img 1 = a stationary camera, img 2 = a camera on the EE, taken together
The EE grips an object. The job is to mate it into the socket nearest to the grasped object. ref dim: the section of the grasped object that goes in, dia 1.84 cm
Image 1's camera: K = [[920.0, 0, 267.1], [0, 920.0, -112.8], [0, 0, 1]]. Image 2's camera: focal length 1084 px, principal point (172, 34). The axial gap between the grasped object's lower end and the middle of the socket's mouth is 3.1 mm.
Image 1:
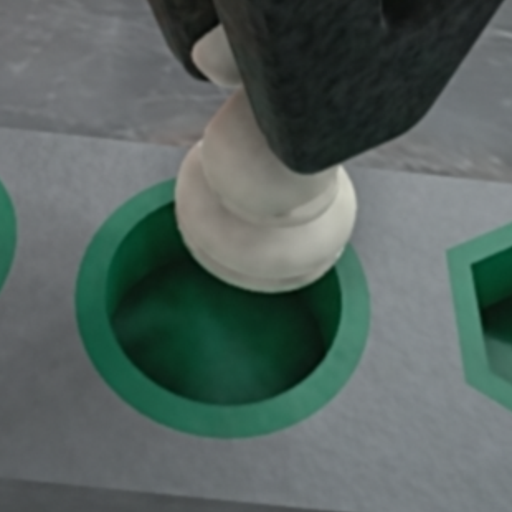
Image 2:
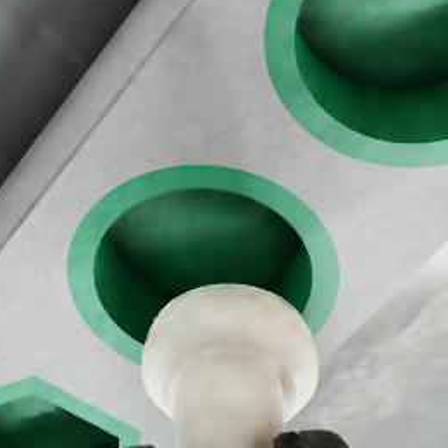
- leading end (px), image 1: (259, 222)
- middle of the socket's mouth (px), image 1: (224, 287)
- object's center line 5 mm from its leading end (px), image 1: (267, 188)
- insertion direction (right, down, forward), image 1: [-0.12, 0.85, 0.51]
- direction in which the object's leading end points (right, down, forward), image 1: [-0.17, 0.87, 0.47]
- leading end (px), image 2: (229, 339)
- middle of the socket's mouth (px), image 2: (202, 278)
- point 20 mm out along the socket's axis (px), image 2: (195, 422)
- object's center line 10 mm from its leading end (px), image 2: (229, 415)
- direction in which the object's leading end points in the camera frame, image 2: [0.04, -0.52, 0.85]
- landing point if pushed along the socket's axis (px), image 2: (229, 319)
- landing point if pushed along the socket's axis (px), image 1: (256, 242)
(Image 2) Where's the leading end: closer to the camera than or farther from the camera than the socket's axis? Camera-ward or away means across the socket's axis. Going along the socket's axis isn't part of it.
farther
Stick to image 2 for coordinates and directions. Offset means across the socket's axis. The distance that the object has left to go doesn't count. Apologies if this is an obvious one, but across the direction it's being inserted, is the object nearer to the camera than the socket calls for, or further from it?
further
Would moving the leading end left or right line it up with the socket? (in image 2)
left
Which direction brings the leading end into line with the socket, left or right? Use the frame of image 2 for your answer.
left
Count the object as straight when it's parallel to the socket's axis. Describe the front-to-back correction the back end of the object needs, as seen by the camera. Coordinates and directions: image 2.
Leaning toward the camera
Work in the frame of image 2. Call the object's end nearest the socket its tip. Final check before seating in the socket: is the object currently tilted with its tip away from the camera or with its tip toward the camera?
It is tilted with its tip 4.0° toward the camera.
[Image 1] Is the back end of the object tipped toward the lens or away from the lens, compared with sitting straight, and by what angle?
Away from the lens, 3.0°
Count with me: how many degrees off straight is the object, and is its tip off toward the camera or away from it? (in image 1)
3.0 degrees, toward the camera.
